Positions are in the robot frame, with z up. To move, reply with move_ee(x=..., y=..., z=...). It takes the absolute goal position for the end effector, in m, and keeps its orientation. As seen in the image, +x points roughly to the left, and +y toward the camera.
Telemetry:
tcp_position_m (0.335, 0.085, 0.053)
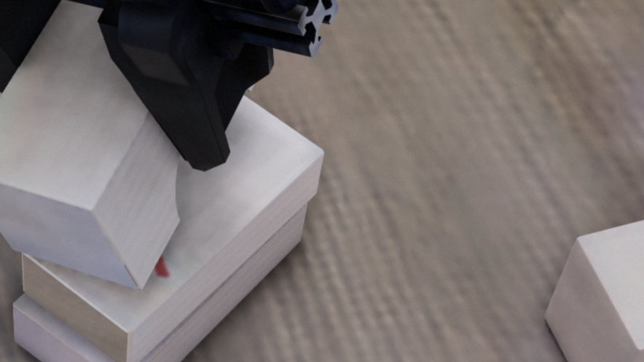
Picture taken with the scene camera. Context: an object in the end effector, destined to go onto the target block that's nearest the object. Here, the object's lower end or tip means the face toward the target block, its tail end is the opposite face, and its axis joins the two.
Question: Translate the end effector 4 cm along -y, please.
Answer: move_ee(x=0.335, y=0.045, z=0.053)
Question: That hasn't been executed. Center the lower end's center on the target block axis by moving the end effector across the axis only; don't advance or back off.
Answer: move_ee(x=0.329, y=0.089, z=0.053)
